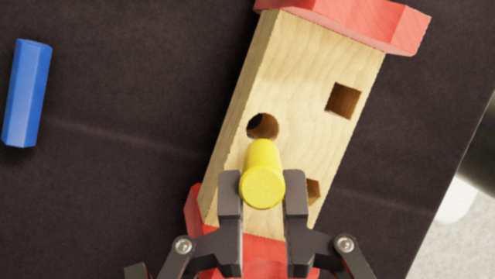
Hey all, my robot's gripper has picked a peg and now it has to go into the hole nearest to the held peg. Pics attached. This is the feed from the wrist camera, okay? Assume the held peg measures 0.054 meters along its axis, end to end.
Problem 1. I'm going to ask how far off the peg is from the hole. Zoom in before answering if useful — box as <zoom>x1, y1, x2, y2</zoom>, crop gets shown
<zoom>200, 70, 340, 210</zoom>
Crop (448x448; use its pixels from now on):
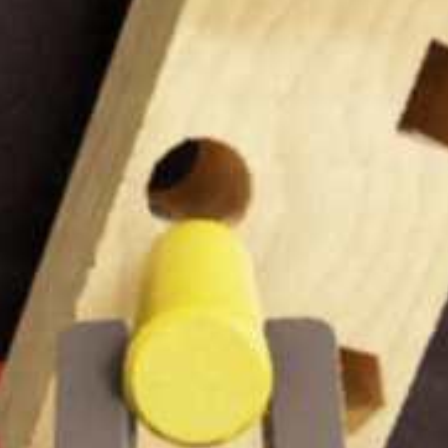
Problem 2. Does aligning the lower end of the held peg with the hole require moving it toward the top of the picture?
yes
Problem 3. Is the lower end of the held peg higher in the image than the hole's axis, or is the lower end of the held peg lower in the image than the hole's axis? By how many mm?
10 mm lower
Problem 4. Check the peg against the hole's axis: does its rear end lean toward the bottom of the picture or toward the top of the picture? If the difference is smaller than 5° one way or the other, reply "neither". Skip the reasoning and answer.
up
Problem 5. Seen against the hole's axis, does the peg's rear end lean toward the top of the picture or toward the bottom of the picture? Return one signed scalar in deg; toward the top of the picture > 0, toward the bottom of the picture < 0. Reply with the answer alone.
7
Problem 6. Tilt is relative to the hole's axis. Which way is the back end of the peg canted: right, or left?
It's canted left.
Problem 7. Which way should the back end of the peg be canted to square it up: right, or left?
It should be canted right.
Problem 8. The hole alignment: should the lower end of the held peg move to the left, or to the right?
right
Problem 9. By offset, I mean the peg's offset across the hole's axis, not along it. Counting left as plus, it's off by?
2 mm
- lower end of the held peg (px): (198, 271)
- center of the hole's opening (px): (199, 191)
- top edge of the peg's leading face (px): (198, 218)
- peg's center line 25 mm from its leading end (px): (197, 312)
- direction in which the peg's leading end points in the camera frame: [0.04, -0.17, 0.98]
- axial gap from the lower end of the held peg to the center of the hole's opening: 6 mm
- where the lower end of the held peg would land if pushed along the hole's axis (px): (186, 257)
